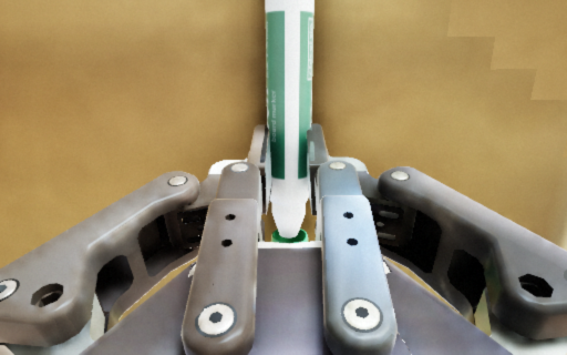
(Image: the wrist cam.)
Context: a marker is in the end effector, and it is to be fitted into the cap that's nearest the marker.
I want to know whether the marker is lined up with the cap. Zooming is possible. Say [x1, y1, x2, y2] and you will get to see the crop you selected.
[200, 120, 350, 270]
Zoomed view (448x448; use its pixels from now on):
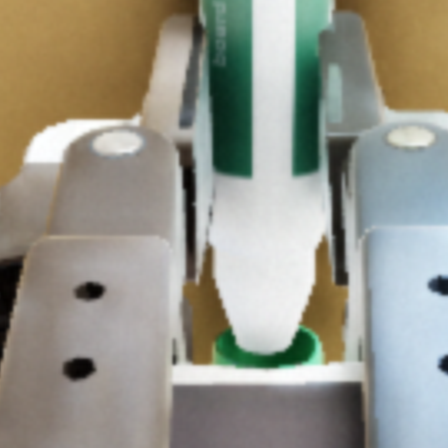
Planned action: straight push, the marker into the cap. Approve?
Yes. It's lined up and straight, so guide it straight in.
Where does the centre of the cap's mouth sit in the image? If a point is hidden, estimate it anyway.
(267, 343)
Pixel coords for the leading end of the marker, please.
(264, 341)
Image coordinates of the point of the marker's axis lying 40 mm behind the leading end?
(265, 78)
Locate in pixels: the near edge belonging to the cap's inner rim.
(267, 367)
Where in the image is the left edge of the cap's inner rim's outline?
(218, 343)
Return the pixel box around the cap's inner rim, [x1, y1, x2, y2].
[218, 321, 316, 367]
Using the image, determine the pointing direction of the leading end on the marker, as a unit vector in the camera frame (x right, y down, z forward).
[0.00, 0.95, 0.31]
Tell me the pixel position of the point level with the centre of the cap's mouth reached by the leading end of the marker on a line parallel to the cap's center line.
(264, 342)
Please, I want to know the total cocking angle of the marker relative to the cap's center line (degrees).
1°
